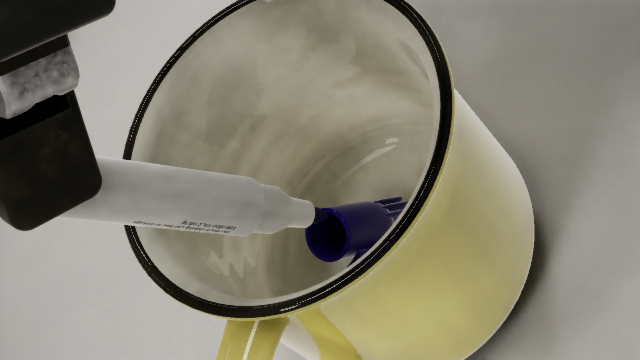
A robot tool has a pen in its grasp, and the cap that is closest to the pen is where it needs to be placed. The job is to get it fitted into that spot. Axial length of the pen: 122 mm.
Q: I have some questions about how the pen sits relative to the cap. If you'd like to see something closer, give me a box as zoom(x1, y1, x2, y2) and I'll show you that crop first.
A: zoom(260, 100, 480, 320)
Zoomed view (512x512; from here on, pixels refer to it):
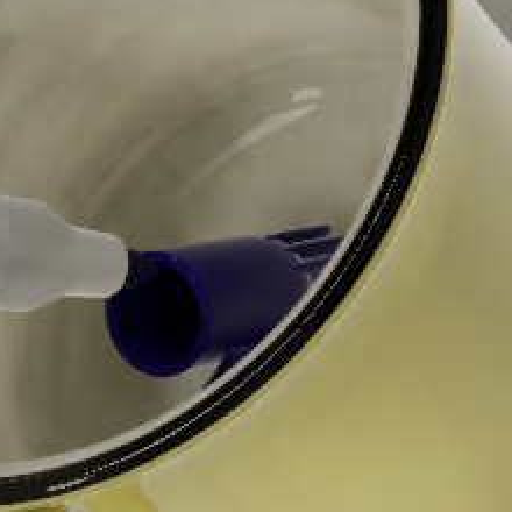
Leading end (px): [154, 271]
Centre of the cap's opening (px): [155, 314]
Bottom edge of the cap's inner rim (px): [167, 367]
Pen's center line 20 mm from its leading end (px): [24, 255]
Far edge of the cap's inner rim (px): [113, 323]
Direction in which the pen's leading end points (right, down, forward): [0.72, 0.11, 0.68]
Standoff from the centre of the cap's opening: 13.3 mm
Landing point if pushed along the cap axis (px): [217, 258]
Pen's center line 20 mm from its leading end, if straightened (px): [50, 292]
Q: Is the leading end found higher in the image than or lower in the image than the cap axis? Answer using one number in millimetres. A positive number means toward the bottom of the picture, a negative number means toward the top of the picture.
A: -5.0
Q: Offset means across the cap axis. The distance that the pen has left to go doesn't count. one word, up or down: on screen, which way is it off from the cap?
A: up
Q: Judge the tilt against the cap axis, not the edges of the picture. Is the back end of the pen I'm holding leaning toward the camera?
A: No.
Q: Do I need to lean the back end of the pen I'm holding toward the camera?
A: Yes.
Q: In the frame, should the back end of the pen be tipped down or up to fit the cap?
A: down
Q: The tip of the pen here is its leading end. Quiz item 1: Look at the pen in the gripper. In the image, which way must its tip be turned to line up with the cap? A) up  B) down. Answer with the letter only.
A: A
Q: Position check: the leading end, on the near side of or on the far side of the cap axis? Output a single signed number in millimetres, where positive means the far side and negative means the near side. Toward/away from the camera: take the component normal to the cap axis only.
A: -10.6
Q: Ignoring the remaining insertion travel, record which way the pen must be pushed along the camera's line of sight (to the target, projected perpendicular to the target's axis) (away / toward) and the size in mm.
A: Away, 10.6 mm
